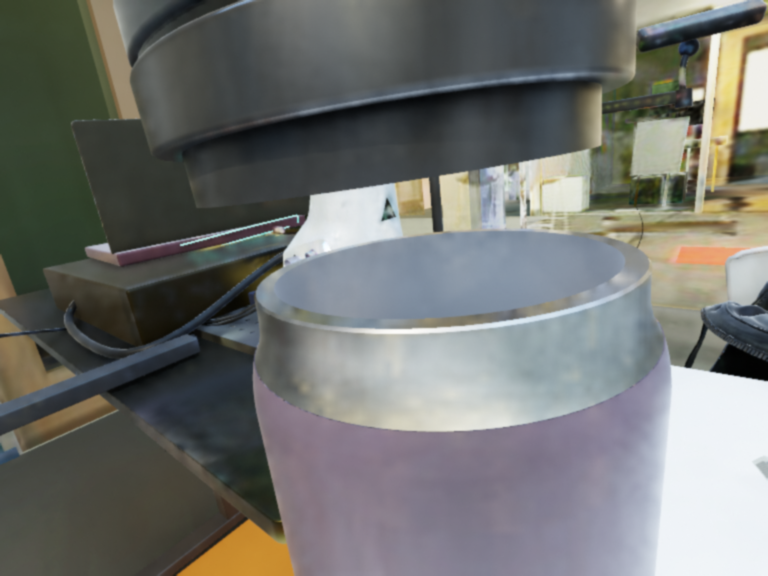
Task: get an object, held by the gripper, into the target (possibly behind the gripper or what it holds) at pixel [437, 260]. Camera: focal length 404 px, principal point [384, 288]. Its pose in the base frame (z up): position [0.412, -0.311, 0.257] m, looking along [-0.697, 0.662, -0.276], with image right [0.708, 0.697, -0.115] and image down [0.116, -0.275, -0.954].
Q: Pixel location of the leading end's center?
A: [392, 174]
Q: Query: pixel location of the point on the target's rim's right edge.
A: [607, 243]
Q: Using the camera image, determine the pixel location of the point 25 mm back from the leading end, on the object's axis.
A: [371, 24]
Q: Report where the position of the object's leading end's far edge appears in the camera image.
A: [398, 170]
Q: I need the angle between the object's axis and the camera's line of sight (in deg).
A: 89 degrees
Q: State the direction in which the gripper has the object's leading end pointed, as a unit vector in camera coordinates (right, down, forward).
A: [0.15, 0.95, 0.29]
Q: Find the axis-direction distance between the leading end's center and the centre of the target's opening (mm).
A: 19.0 mm
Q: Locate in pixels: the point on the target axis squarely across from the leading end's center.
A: [430, 169]
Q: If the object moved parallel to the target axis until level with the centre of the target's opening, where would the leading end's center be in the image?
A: [402, 271]
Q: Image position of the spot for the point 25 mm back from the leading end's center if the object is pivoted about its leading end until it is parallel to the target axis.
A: [376, 24]
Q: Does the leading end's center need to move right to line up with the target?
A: Yes
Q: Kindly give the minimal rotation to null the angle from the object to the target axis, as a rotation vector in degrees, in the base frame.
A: [-2, 1, 0]
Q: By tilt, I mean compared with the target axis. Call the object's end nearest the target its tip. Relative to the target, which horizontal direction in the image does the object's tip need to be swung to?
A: Left
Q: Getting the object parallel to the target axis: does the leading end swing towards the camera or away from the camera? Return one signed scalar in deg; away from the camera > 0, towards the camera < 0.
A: -1
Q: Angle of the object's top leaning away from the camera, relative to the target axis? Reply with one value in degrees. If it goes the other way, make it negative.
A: -1
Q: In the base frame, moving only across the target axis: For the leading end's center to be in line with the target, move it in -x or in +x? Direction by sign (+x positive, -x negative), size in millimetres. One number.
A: 0.8
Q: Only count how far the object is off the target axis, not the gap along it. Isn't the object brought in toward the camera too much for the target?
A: Yes
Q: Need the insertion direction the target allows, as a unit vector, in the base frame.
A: [0.00, 0.00, -1.00]
